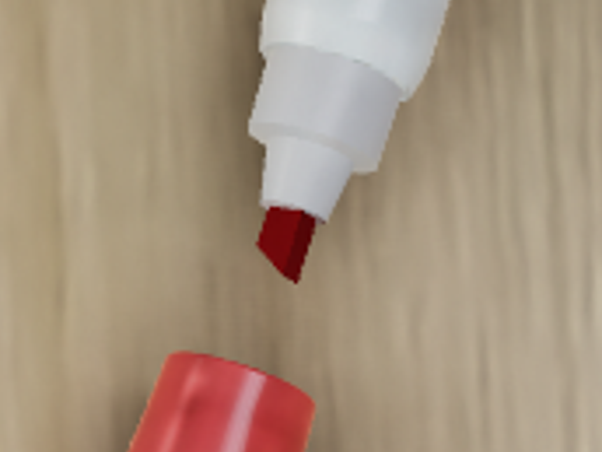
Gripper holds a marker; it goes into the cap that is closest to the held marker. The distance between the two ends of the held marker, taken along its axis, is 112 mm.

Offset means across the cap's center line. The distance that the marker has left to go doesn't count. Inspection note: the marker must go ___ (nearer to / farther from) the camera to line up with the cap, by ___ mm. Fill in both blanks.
Farther from, 8.0 mm

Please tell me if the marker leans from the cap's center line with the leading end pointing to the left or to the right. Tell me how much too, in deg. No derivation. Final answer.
Right, 1 degree

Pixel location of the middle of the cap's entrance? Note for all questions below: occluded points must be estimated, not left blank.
[242, 380]

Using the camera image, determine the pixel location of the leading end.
[279, 278]

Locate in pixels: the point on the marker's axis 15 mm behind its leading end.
[325, 128]

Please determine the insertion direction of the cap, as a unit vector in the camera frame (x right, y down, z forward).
[-0.30, 0.94, -0.13]

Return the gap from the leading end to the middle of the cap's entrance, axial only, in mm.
8.8 mm

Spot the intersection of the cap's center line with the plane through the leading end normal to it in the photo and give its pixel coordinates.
[271, 293]

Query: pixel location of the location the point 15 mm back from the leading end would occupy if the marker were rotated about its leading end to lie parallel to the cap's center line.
[329, 129]

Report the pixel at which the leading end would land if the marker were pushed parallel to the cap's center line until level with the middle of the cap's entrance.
[250, 366]

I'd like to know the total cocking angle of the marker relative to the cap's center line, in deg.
1 degree
